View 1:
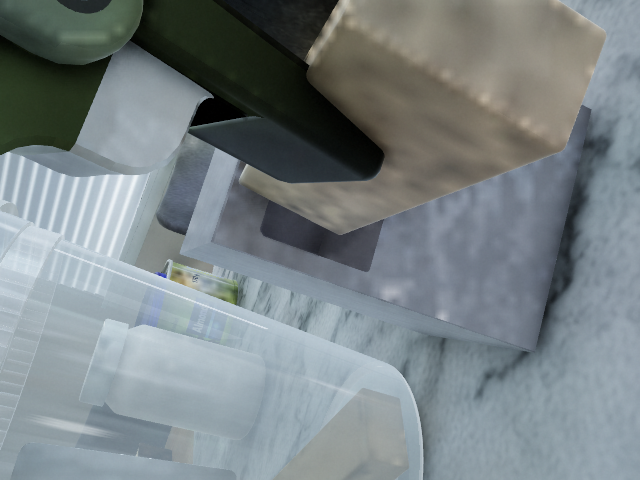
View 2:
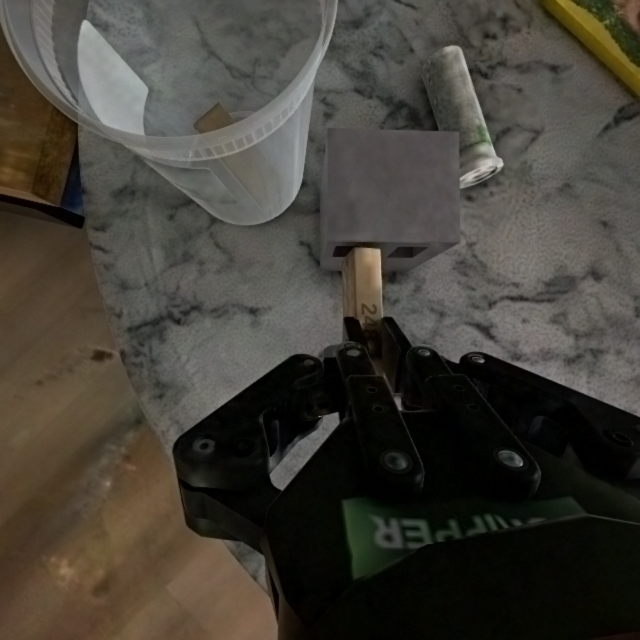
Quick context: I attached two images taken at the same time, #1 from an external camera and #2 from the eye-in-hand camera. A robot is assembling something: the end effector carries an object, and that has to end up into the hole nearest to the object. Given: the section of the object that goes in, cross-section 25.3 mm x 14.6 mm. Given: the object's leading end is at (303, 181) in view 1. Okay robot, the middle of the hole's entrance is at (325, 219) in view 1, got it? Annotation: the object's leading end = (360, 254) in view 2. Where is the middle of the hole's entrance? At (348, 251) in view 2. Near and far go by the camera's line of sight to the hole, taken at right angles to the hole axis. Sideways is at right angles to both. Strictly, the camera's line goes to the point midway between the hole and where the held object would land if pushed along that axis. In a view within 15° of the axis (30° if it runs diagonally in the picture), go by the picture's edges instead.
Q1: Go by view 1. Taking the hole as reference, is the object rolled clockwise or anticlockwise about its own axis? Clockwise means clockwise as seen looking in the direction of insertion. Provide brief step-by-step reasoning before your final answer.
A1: Across its leading end, its midline runs from (250, 153) to (353, 207)
Matched to the hole, that would run from (247, 160) to (356, 200)
So it's rolled about 8° clockwise
Final answer: Clockwise

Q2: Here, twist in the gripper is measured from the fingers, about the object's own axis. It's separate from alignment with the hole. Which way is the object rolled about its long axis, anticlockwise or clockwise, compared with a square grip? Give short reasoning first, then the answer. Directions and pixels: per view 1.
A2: Across its leading end, its midline runs from (250, 153) to (353, 207)
Square in the fingers, that would run from (248, 160) to (356, 201)
So it's rolled about 7° clockwise
Final answer: Clockwise

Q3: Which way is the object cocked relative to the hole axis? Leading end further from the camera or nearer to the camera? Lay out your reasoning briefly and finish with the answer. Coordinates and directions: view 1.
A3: Leading end at (303, 181)
50 mm back along its center line: (390, 113)
If it were straight, that would be at (416, 124)
The difference has a component of 20.6 px nearer to the camera
At about 6.51 px/mm, that's 20.6 / 6.51 = 3.2 mm
Its tail end leans asin(3.2 / 50) = 4° that way, so its leading end points further from the camera
Final answer: Further

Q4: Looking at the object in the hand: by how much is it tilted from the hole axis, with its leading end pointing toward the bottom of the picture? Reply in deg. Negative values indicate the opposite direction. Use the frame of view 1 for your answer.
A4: 3

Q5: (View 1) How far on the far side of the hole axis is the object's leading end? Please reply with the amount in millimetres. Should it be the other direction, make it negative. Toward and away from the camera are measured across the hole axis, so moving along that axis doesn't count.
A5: -2.9
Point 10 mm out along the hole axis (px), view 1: (342, 214)
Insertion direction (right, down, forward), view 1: [-0.33, 0.06, 0.94]
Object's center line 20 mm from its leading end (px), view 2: (360, 291)
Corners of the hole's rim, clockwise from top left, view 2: (335, 245), (366, 246), (358, 257), (331, 256)
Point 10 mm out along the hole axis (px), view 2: (348, 269)
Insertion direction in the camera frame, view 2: [0.00, -1.00, 0.03]
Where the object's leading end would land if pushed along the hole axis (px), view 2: (360, 248)
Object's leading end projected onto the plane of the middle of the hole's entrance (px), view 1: (298, 183)
